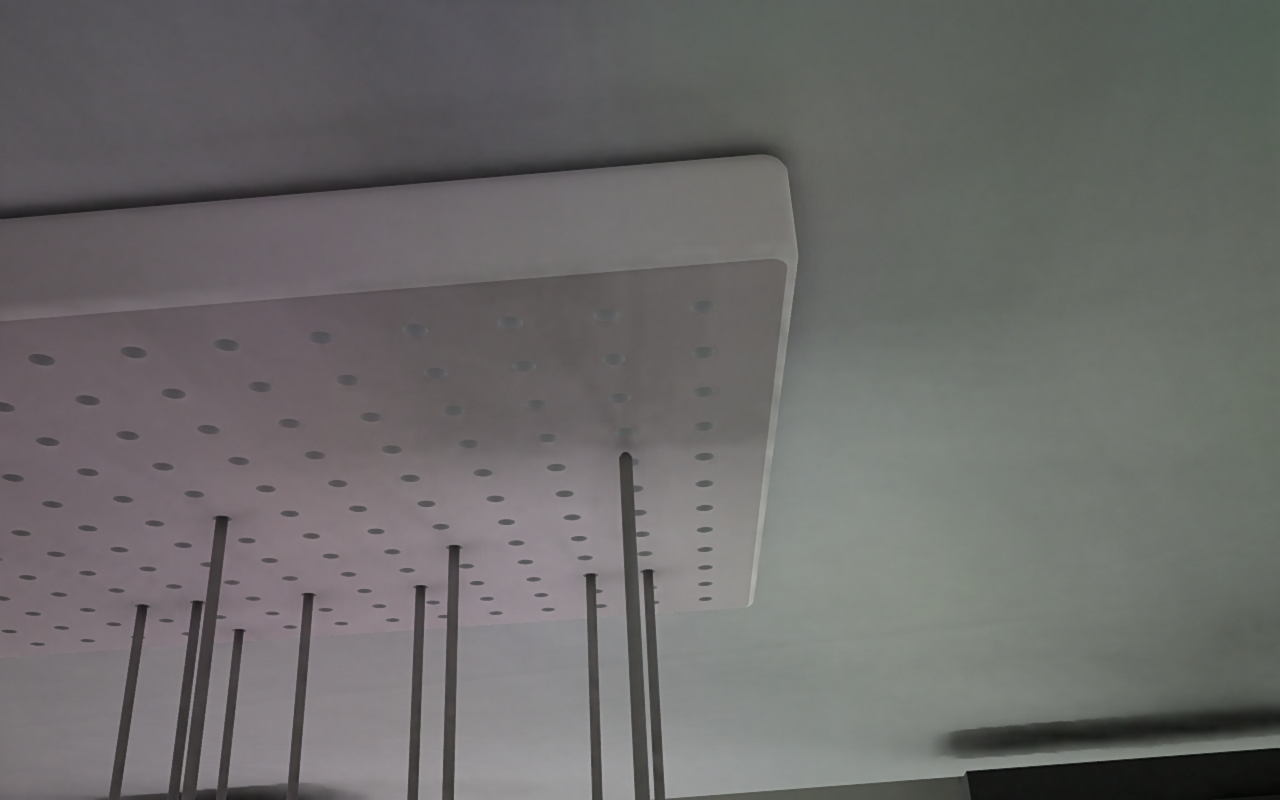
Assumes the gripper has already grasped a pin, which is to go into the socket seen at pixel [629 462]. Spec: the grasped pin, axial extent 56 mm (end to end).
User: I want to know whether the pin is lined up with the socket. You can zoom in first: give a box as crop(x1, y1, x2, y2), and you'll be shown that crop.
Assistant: crop(480, 330, 780, 630)
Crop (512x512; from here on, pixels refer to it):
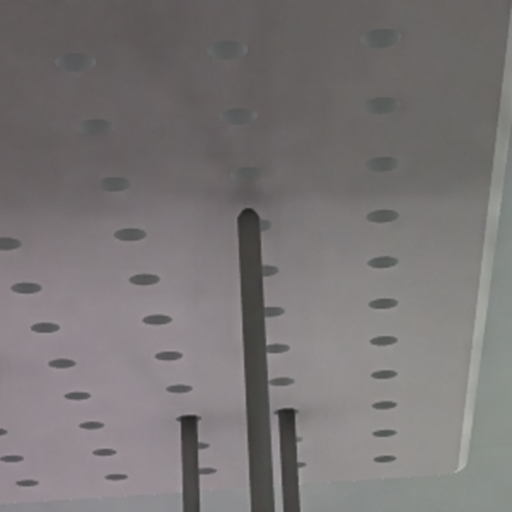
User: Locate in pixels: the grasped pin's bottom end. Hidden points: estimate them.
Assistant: [248, 210]
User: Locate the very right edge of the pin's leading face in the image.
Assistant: [259, 209]
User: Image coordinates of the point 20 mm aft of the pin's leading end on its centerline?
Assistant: [260, 467]
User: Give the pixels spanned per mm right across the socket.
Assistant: 12.8
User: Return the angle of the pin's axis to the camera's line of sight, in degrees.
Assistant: 66°
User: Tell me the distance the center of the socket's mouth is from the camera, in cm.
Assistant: 15.1 cm
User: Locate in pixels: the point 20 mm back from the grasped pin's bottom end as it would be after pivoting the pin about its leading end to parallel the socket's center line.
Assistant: [260, 469]
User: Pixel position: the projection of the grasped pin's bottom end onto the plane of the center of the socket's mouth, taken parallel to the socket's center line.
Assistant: [247, 199]
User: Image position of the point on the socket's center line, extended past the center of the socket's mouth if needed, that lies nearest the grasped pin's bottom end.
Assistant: [256, 235]
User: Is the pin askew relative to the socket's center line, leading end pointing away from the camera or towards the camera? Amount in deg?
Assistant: away, 1°
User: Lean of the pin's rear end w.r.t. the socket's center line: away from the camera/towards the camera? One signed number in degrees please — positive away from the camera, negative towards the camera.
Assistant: -1
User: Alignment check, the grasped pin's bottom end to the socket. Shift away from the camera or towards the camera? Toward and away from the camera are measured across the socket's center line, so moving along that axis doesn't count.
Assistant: away
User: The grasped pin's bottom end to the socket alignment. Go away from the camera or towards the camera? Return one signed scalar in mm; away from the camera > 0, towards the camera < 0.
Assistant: 5.0
